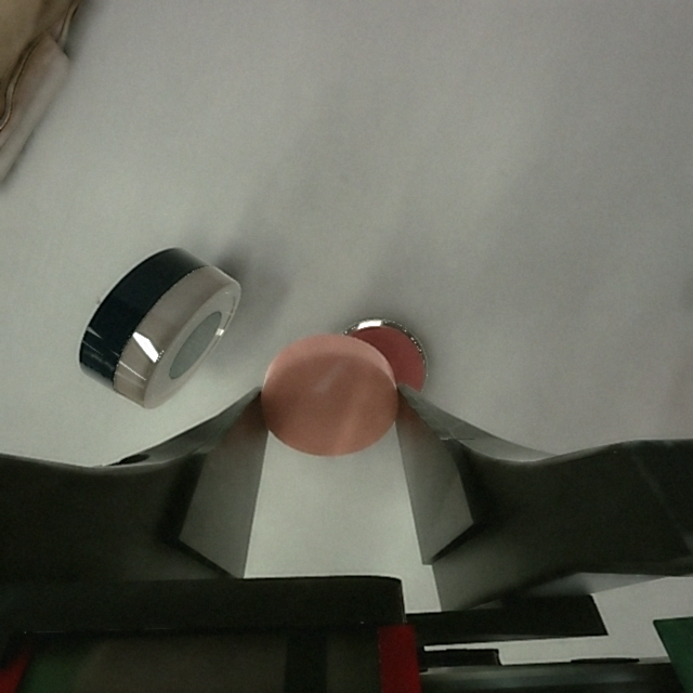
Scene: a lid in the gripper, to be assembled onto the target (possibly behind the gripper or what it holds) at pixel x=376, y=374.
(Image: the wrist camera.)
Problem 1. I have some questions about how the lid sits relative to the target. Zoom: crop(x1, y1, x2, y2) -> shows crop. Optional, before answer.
crop(160, 280, 470, 590)
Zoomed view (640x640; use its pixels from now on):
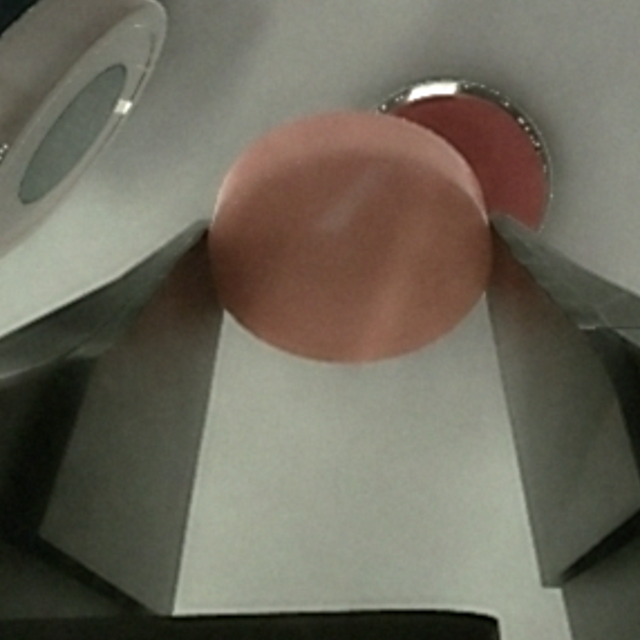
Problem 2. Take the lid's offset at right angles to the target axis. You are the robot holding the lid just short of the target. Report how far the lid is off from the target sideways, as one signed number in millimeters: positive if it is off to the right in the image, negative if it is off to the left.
-22.5 mm
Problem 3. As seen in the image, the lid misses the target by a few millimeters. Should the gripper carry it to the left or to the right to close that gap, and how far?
To the right, 22.5 mm
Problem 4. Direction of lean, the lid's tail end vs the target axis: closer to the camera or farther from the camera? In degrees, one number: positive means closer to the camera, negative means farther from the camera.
-21.1
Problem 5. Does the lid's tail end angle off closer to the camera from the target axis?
no
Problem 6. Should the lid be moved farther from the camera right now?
Yes
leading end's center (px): [351, 225]
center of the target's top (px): [447, 194]
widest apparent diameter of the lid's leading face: 268 px
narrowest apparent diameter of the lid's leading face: 209 px
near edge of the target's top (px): [436, 96]
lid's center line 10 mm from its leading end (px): [350, 258]
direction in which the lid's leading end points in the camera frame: [-0.03, -0.53, 0.85]
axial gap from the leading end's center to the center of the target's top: 26.1 mm
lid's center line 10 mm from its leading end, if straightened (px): [349, 242]
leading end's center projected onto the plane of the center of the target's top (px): [355, 192]
